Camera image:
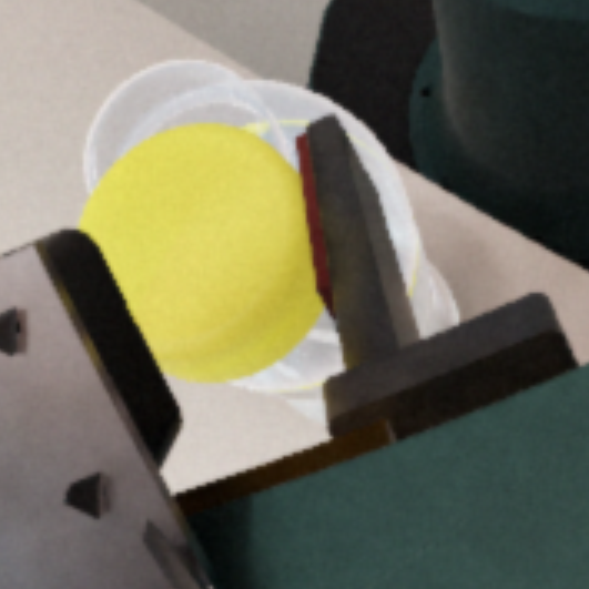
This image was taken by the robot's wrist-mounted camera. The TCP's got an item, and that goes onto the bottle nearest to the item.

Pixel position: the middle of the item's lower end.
(222, 267)

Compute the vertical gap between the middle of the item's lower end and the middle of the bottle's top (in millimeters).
11.3 mm

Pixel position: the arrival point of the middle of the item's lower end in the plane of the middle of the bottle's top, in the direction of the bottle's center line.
(239, 281)

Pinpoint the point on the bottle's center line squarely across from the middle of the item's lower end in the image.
(156, 130)

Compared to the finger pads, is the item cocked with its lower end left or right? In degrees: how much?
left, 1°

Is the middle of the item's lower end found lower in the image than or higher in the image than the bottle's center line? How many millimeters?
lower, 25.4 mm

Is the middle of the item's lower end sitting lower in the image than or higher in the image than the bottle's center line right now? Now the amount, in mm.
lower, 25.4 mm
